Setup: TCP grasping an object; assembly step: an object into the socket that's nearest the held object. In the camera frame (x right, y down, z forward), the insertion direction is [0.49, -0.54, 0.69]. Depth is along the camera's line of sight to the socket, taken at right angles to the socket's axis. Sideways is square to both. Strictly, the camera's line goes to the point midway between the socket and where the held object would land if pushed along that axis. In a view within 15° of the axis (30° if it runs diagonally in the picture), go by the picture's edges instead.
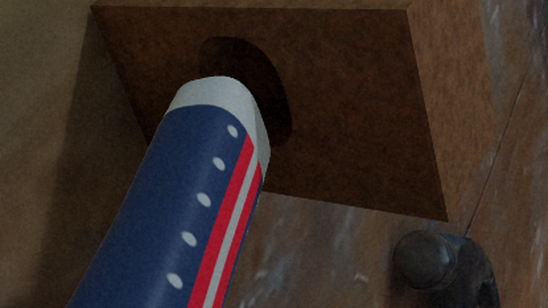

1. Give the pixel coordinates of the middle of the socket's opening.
(244, 93)
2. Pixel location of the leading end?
(227, 118)
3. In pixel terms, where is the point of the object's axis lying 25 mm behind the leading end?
(202, 180)
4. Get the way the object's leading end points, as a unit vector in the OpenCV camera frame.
[0.17, -0.53, 0.83]
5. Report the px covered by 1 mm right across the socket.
3.7
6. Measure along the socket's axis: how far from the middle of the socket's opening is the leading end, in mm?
12.8 mm
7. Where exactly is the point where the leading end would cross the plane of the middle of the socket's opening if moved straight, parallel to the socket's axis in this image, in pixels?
(253, 90)
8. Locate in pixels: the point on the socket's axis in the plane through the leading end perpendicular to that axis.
(218, 120)
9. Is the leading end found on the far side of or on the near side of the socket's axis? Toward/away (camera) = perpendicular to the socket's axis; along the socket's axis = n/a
Near side
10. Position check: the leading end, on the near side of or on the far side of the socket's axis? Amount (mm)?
3.5 mm to the near side
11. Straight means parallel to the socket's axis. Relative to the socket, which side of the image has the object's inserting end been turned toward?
Left
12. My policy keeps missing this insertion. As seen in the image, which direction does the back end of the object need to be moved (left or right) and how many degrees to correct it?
Left, 13 degrees
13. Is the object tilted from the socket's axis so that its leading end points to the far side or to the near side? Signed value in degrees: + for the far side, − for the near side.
16
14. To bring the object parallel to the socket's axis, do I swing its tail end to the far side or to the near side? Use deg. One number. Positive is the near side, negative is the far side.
-16
